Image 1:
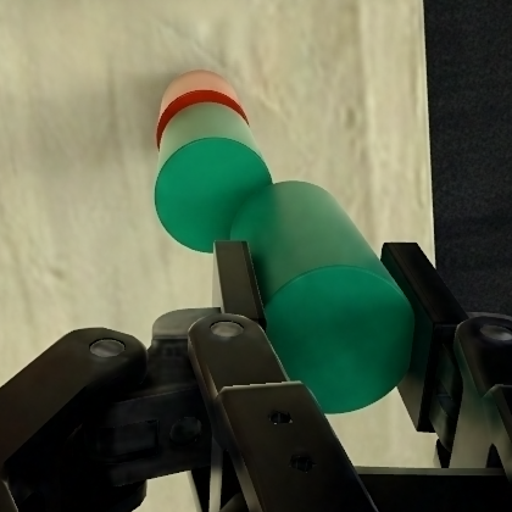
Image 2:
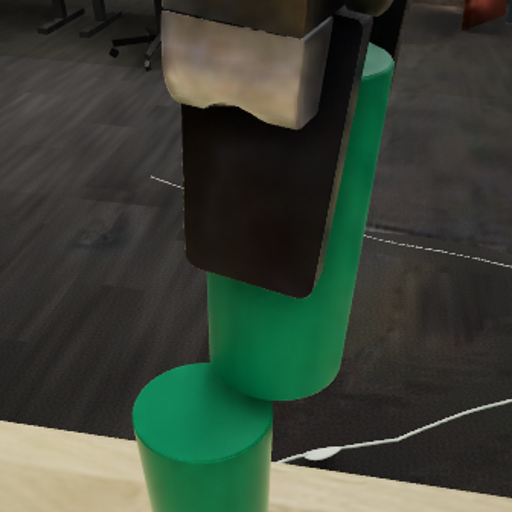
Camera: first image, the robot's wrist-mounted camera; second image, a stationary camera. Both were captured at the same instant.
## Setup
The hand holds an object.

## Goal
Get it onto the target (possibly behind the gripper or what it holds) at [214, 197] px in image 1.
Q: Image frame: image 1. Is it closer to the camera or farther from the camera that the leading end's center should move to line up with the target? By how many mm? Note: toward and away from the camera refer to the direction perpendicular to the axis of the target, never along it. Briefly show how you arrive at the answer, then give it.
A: Image 1: leading end at (289, 238), target at (214, 197)
Image 2: leading end at (275, 356), target at (203, 407)
Let g be the gap along the axis, d the offset away from image 1's camera, and s the offset to the right in image 1
s ≈ 14.9 mm
In image 1 it looks 12.6 mm out along the axis: 0.25 g + 0.96 d - 0.14 s = 12.6
In image 2 it looks 10.1 mm out along the axis: 0.7 g - 0.12 d + 0.7 s = 10.1
Solving: g = 2.1 mm, d = 14.8 mm
=> Closer, 14.8 mm
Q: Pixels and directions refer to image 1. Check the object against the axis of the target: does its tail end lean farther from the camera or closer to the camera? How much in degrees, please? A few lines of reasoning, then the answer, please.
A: Leading end at (289, 238)
50 mm back along its center line: (326, 321)
If it were straight, that would be at (321, 316)
The difference has a component of 5.8 px farther from the camera
At about 4.85 px/mm, that's 5.8 / 4.85 = 1.2 mm
Its tail end leans asin(1.2 / 50) = 1° that way, so its leading end points closer to the camera
=> Farther, 1°
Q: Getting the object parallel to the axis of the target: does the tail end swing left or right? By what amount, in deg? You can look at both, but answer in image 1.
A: Left, 1°
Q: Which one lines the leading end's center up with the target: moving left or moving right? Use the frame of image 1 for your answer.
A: Left
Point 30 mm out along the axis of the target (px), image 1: (219, 232)
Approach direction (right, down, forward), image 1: [0.02, -0.33, 0.95]
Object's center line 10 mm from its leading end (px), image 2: (278, 320)
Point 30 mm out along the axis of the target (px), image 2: (192, 285)
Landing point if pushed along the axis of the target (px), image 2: (275, 363)
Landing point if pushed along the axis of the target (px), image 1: (288, 235)
